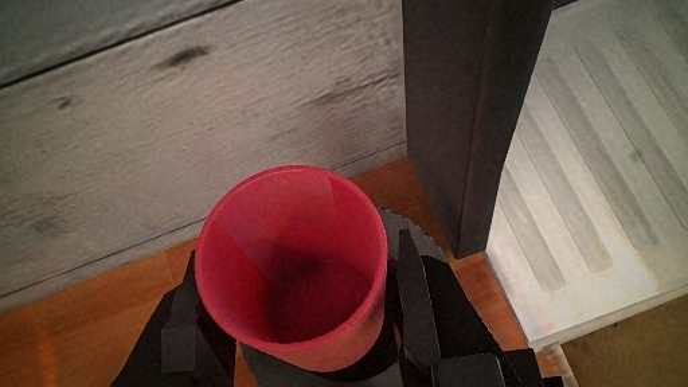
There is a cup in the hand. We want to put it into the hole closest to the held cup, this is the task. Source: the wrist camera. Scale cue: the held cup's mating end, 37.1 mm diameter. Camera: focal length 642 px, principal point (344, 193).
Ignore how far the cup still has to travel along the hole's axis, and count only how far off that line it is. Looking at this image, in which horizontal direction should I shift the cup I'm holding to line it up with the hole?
To the right.

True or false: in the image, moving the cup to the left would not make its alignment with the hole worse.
False

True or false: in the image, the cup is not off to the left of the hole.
False

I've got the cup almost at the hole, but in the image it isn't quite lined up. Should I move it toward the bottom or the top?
top

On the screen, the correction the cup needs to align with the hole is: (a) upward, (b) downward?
(a) upward

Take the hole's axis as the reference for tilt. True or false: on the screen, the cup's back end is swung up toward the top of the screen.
True

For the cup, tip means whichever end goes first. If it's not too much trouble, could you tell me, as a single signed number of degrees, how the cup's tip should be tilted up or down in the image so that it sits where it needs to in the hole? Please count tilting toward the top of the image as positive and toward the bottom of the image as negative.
+3°

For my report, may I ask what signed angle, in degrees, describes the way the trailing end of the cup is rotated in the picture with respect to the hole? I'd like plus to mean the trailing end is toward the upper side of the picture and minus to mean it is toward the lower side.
+3°
